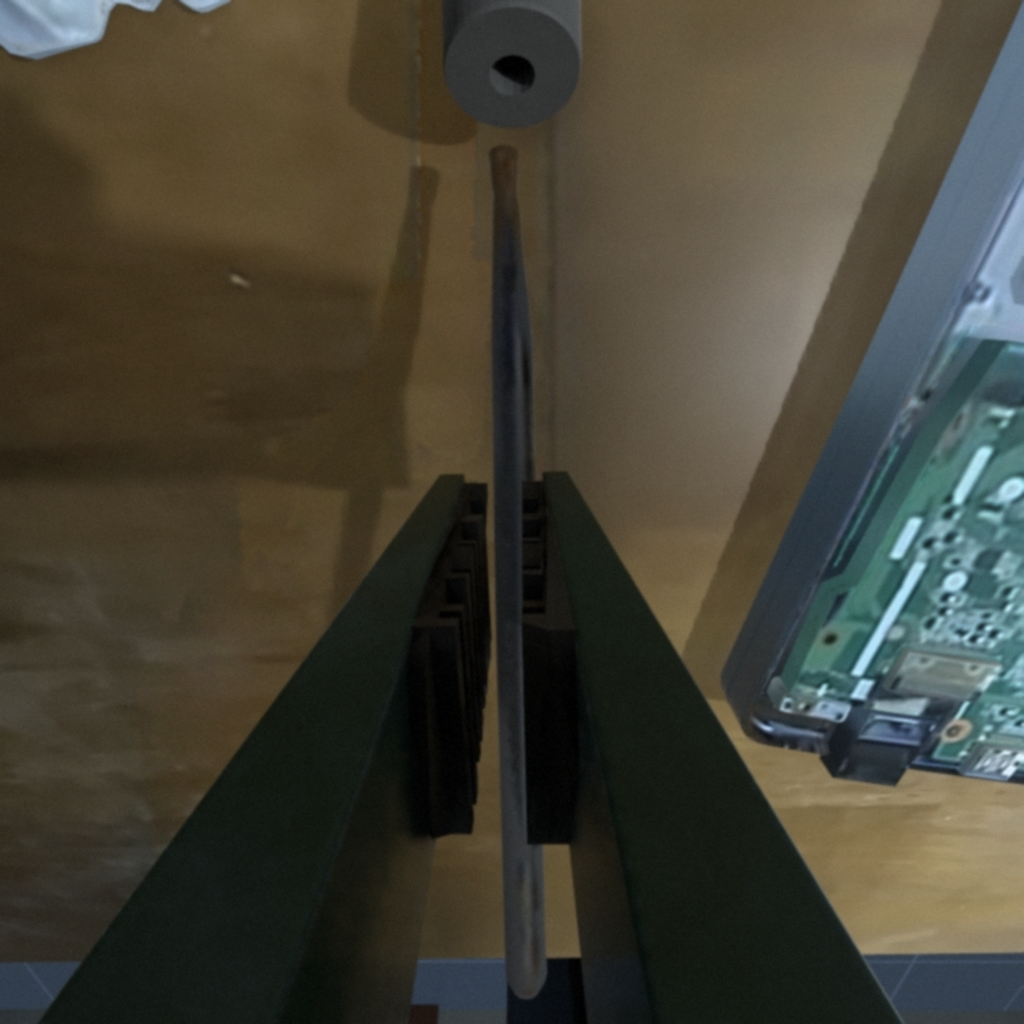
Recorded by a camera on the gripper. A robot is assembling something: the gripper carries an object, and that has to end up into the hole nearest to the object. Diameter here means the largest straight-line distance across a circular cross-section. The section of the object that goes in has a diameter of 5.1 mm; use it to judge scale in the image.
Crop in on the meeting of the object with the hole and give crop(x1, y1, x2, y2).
crop(330, 0, 730, 400)
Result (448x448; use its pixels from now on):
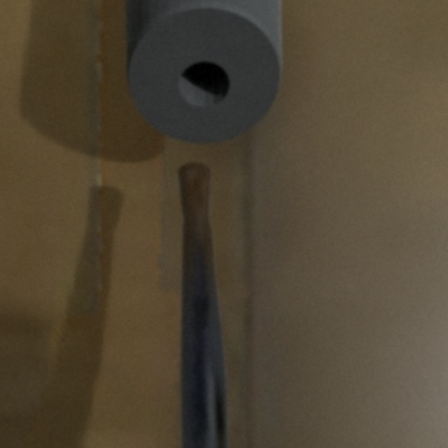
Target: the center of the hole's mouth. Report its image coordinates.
[204, 85]
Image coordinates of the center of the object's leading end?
[194, 174]
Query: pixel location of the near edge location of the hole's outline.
[204, 61]
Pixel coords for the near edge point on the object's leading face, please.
[193, 161]
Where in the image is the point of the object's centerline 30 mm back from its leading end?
[199, 376]
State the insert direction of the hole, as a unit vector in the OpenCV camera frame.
[-0.02, -1.00, -0.01]
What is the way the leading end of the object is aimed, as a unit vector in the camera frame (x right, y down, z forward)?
[-0.03, -1.00, -0.02]
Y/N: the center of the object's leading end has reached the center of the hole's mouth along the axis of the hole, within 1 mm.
no
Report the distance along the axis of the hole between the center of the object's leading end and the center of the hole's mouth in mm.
6.4 mm
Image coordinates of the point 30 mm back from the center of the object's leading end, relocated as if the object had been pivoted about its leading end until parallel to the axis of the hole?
[197, 375]
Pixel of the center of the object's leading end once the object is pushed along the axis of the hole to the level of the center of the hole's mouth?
[193, 131]
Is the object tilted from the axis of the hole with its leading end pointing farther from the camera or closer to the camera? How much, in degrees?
0°
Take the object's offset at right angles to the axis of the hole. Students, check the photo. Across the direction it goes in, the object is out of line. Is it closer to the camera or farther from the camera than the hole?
Farther
